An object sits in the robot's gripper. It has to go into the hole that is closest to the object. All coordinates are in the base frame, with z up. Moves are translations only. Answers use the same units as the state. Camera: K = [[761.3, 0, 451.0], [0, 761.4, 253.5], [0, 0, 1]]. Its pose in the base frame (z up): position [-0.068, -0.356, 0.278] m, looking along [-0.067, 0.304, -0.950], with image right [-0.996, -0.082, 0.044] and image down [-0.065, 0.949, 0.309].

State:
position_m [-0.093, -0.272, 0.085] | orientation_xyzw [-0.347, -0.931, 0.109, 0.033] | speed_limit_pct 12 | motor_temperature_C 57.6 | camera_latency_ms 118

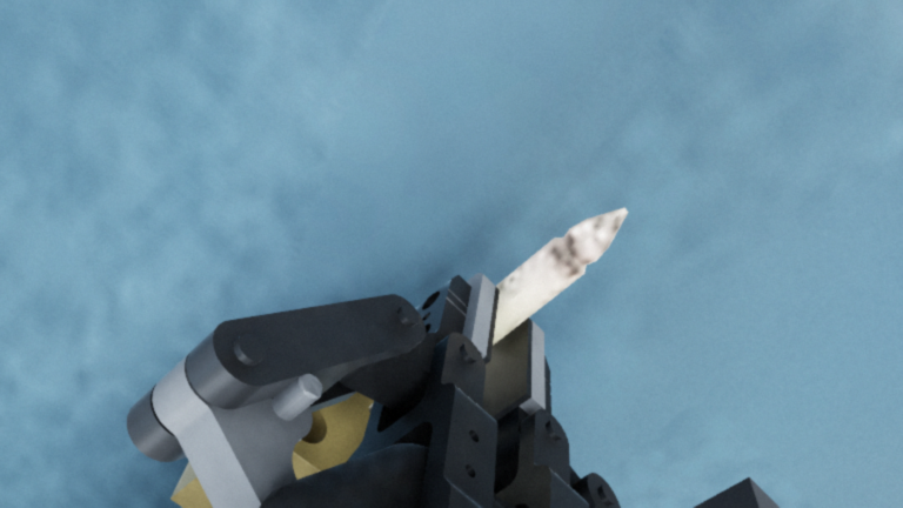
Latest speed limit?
12%
